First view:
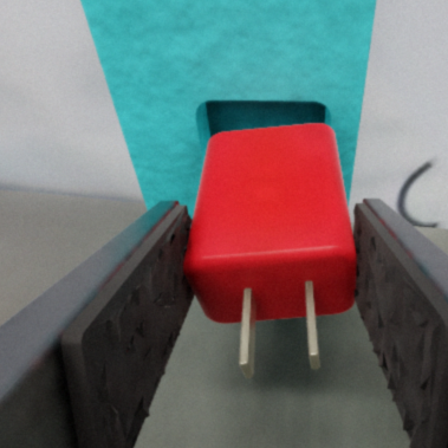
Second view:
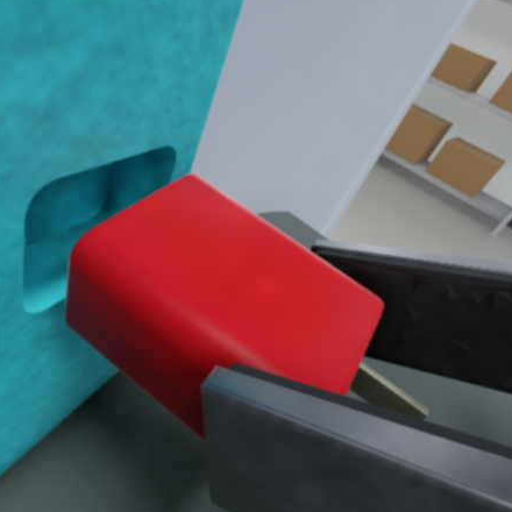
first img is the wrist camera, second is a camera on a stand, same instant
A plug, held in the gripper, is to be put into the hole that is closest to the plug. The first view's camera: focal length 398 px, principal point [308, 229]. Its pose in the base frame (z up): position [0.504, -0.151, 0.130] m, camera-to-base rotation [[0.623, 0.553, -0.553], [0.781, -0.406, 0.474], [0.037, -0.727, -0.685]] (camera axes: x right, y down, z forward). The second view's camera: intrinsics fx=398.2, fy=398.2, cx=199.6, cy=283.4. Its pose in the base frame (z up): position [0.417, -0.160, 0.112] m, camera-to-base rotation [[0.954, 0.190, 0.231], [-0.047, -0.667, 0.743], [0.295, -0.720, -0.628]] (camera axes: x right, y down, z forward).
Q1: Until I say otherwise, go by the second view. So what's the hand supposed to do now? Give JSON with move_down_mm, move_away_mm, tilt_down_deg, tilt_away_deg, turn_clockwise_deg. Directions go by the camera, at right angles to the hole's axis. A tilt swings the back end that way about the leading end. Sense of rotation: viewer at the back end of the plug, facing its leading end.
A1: {"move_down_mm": -0.4, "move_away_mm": -4.4, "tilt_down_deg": -2, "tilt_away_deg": -3, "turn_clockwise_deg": 7}
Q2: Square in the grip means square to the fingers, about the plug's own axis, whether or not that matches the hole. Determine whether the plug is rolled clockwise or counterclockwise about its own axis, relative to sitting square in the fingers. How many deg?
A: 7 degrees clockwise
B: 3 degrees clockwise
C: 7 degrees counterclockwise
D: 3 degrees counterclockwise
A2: C
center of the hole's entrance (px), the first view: [265, 144]
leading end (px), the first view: [275, 161]
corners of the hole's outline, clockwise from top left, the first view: [192, 99], [332, 101], [326, 182], [206, 182]
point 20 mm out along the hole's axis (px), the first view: [262, 185]
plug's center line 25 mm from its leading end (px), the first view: [275, 222]
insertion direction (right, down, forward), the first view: [-0.05, -0.69, 0.73]
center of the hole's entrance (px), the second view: [107, 225]
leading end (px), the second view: [130, 244]
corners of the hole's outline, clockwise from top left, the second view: [25, 188], [181, 141], [152, 246], [22, 323]
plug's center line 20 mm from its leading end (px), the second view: [208, 303]
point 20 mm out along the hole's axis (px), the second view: [189, 282]
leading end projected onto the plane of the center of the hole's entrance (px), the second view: [115, 233]
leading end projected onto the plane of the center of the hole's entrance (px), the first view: [275, 154]
